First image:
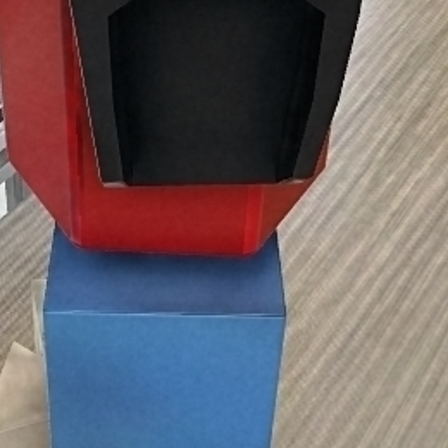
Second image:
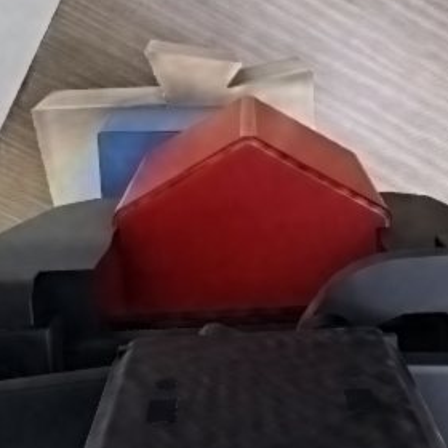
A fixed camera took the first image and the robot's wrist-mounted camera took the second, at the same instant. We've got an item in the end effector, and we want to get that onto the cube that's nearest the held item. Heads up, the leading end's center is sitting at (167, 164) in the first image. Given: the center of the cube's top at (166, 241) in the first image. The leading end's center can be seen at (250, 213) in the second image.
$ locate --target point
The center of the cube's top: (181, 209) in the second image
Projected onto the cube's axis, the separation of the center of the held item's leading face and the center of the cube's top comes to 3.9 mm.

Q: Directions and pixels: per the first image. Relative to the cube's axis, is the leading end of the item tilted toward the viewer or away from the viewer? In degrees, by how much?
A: 3° away
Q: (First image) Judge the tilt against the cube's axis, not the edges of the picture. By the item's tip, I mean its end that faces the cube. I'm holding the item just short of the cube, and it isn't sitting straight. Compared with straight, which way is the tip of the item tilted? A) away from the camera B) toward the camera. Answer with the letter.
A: A
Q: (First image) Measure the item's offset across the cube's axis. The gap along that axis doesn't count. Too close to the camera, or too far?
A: Too far.
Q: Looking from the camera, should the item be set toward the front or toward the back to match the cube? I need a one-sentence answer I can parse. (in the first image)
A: It should be set toward the front.
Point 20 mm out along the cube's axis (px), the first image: (170, 111)
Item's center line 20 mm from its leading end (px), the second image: (250, 245)
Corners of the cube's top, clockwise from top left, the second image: (95, 131), (259, 128), (261, 282), (106, 288)
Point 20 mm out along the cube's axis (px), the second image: (180, 241)
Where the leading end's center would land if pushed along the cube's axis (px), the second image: (248, 207)
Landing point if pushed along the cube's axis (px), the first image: (166, 187)
